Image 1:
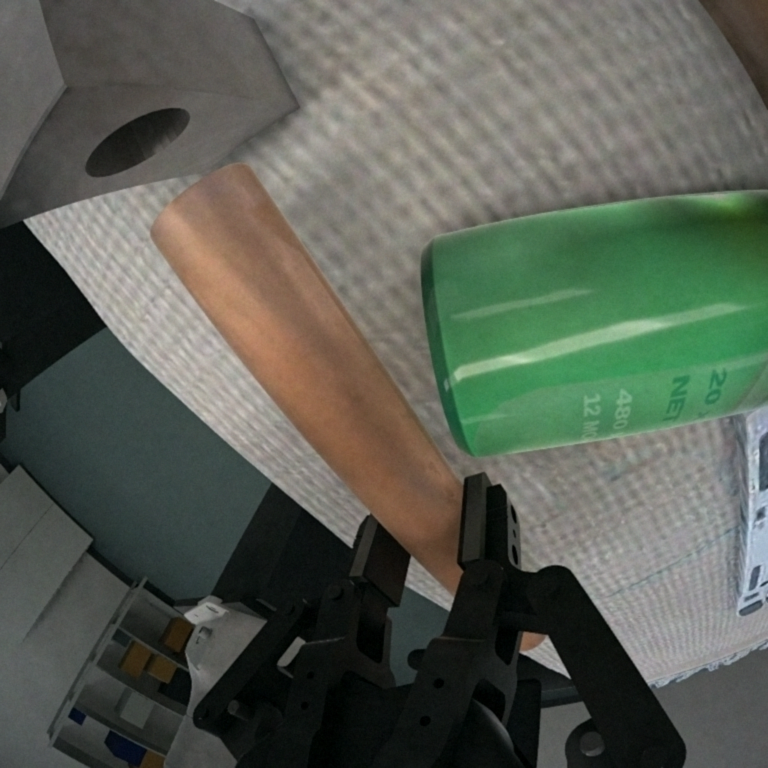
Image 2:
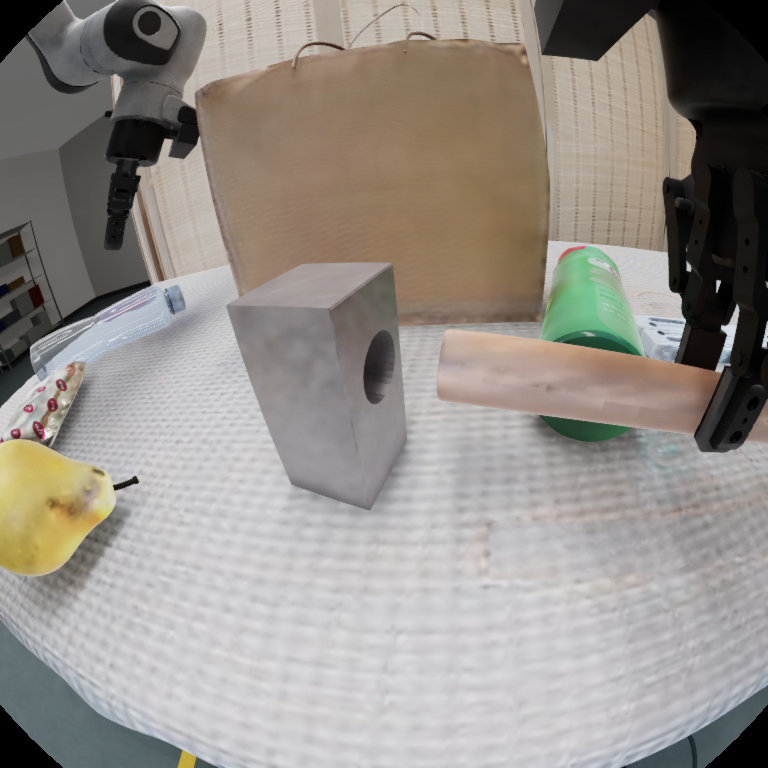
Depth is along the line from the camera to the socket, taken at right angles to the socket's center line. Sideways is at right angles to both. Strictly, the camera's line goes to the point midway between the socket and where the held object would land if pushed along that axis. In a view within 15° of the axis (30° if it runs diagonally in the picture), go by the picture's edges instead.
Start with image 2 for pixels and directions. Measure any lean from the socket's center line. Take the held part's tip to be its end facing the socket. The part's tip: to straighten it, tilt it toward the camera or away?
Away, by 7°.
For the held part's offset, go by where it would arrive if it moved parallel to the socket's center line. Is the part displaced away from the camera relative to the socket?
Yes
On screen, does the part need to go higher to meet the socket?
No
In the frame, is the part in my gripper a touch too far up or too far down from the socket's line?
up
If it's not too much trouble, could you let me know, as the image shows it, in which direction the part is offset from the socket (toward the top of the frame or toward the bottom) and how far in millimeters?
Toward the top of the frame, 4.6 mm
